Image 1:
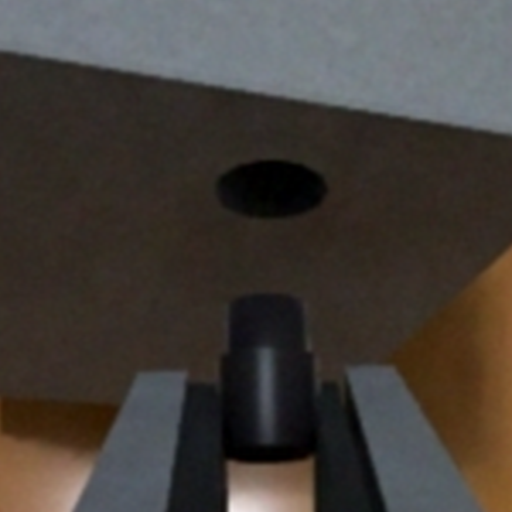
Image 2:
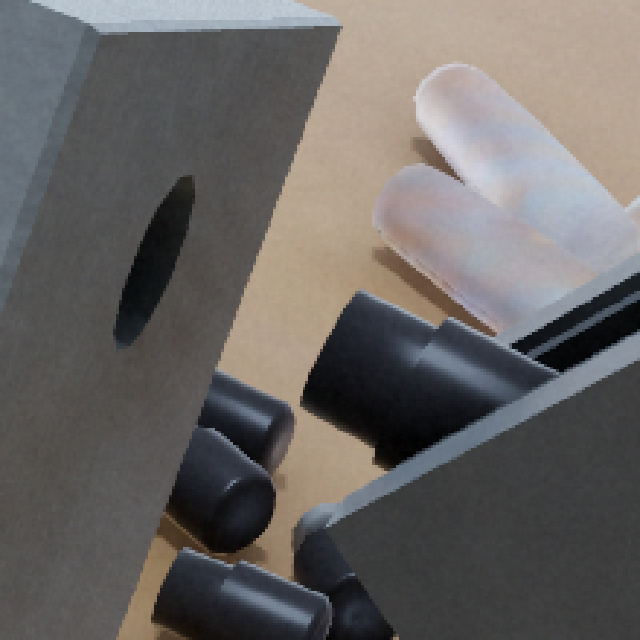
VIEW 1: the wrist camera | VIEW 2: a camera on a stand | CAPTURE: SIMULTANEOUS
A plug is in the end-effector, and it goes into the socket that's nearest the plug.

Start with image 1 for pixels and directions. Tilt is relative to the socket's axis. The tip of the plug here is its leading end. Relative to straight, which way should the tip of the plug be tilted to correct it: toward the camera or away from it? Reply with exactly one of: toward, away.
away
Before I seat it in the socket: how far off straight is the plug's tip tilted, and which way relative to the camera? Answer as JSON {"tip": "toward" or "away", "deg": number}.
{"tip": "toward", "deg": 6}
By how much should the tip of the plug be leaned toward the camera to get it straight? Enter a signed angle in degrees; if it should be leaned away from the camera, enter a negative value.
-6°
